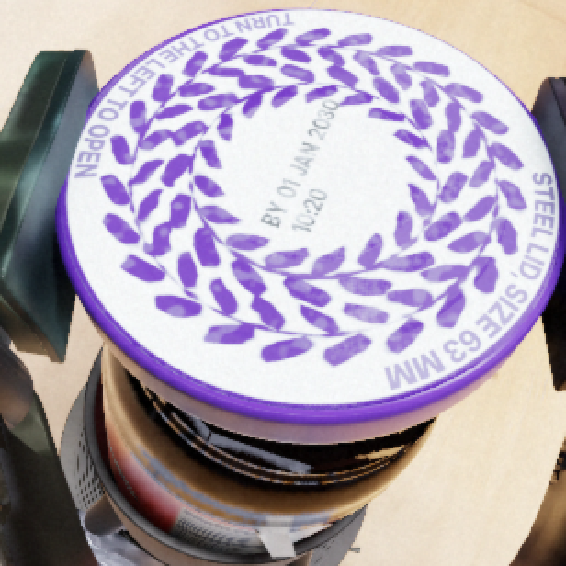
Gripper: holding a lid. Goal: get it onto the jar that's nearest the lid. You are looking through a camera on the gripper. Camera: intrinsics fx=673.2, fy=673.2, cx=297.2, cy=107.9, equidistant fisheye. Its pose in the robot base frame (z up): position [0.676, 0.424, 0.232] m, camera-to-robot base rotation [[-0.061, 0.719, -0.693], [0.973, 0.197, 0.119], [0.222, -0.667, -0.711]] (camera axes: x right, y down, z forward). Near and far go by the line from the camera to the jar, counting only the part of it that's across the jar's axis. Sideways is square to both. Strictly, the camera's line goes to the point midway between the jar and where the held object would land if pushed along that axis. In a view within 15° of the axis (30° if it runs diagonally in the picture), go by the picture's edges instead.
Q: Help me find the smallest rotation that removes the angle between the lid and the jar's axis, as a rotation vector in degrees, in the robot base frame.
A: [-11, 1, 0]
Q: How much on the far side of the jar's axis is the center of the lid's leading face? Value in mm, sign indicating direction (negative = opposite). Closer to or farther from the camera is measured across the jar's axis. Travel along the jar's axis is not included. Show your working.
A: Bottom at (311, 210), jar at (311, 291)
Gap along the axis ≈ 24.0 mm
Pushed straight on, it lands at (276, 290)
Its miss has a component of 14.1 px closer to the camera
Scale that way ≈ 5.18 px/mm
Offset = 14.1 / 5.18 = 2.7 mm
So: -2.7
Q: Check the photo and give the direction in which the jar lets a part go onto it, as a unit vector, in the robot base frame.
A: [0.00, 0.00, -1.00]
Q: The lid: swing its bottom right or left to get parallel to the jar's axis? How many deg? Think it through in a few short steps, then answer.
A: Bottom at (311, 210)
10 mm back along its center line: (315, 162)
If it were straight, that would be at (330, 166)
The difference has a component of 14.9 px left
At about 8.0 px/mm, that's 14.9 / 8.0 = 1.9 mm
Its top leans asin(1.9 / 10) = 11° that way, so its bottom points right
So: 11° left
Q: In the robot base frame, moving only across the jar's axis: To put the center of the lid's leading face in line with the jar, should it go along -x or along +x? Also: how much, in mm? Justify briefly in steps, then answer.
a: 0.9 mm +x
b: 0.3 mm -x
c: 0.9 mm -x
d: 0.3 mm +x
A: Move right ≈ 5.3 mm, along [0.32, 0.95, 0.00]
Move farther from the camera ≈ 2.7 mm, along [-0.95, 0.32, 0.00]
x: 5.3 × 0.32 + 2.7 × -0.95 = -0.9 mm
So: c
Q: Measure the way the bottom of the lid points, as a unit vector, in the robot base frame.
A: [0.02, 0.19, -0.98]
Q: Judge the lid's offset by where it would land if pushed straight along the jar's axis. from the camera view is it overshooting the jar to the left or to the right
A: to the left
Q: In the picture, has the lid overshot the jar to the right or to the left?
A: It has overshot to the left.
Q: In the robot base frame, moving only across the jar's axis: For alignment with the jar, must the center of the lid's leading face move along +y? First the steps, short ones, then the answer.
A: Move right ≈ 5.3 mm, along [0.32, 0.95, 0.00]
Move farther from the camera ≈ 2.7 mm, along [-0.95, 0.32, 0.00]
y: 5.3 × 0.95 + 2.7 × 0.32 = 5.9 mm
So: Yes
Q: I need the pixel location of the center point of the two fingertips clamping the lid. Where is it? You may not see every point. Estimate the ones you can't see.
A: (316, 88)
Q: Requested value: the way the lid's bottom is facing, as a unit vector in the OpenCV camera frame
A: [-0.03, 0.71, 0.71]
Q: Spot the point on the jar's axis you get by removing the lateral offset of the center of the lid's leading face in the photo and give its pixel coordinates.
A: (353, 212)
